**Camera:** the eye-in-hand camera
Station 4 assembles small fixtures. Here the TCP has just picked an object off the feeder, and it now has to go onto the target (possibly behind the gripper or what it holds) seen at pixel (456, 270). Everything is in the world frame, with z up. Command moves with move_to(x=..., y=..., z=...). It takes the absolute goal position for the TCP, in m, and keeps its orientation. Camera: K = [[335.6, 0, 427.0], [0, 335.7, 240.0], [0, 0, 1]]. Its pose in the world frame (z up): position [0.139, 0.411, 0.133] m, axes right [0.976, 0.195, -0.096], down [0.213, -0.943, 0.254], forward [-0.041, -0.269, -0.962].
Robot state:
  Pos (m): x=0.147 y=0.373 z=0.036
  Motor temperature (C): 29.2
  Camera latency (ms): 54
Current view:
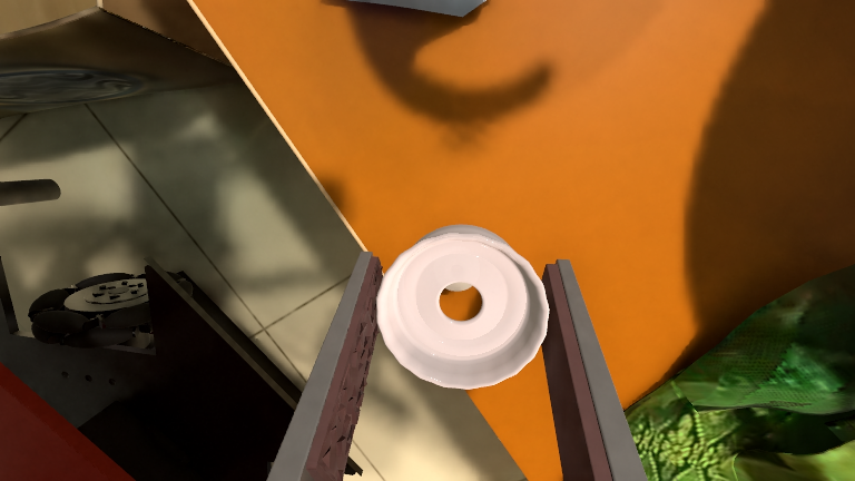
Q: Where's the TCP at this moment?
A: x=0.147 y=0.373 z=0.036
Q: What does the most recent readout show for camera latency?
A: 54 ms
